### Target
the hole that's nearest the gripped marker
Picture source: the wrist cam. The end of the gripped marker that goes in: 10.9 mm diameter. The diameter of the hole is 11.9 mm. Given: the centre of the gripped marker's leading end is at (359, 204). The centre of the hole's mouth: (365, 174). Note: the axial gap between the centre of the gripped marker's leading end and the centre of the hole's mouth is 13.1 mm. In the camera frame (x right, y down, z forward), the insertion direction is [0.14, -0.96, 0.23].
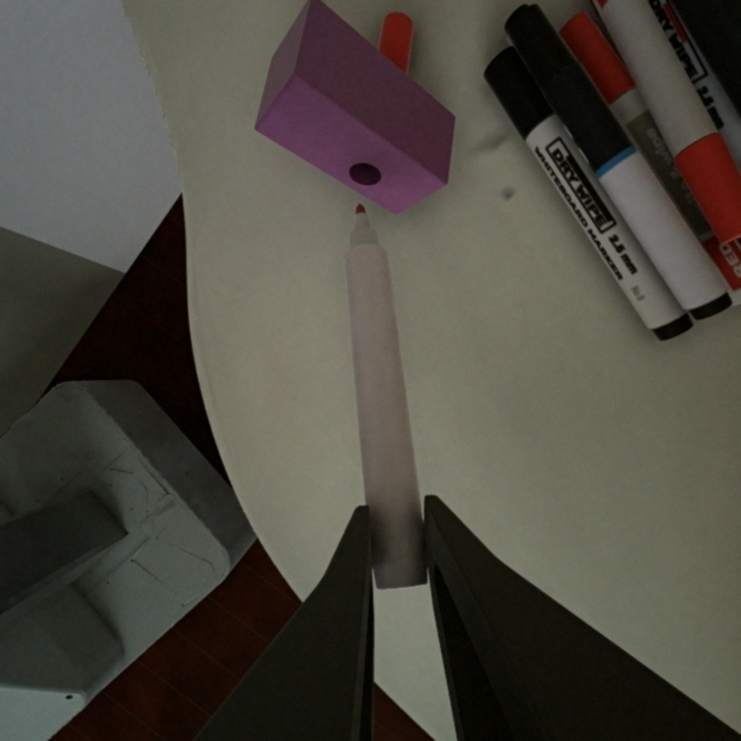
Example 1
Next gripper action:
Tilt the gripped marker's back end 12 degrees to the left and 11 degrees away from the viewer, pivoting on its leading end. Shift the gripped marker 0.7 mm away from the viewer. Then push it straight in.

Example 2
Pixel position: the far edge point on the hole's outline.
(363, 185)

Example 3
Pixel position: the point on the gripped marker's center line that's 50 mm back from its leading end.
(373, 327)

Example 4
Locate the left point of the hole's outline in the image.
(348, 171)

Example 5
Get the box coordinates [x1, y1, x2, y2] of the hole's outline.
[349, 163, 381, 185]

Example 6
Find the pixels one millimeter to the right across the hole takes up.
2.7

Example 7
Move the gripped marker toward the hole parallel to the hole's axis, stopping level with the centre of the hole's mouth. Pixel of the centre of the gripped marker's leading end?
(365, 173)
